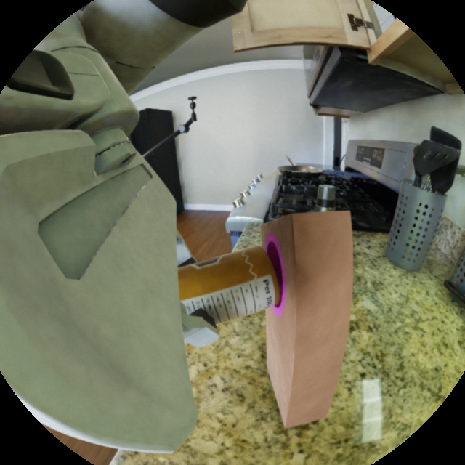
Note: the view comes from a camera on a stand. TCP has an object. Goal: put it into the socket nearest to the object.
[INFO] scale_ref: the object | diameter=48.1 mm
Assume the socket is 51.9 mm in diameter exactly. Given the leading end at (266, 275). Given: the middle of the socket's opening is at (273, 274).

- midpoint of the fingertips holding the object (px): (201, 302)
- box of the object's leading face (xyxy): [254, 244, 280, 304]
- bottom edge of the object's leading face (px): (275, 304)
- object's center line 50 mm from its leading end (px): (202, 294)
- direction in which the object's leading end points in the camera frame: [0.95, -0.26, 0.16]
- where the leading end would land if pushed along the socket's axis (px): (273, 274)
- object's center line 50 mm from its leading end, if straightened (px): (200, 280)
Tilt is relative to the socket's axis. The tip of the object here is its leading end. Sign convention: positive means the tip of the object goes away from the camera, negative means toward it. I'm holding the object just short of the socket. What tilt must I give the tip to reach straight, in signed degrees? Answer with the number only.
-6
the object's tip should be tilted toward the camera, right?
yes
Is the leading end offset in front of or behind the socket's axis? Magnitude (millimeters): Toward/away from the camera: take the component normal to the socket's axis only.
Can't tell exactly from this view: probably between 5.0 mm in front and 10.0 mm behind. A closer look or another angle would help.
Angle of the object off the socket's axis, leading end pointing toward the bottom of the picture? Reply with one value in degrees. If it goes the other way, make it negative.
-12
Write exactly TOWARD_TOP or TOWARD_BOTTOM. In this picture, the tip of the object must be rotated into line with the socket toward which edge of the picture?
TOWARD_BOTTOM
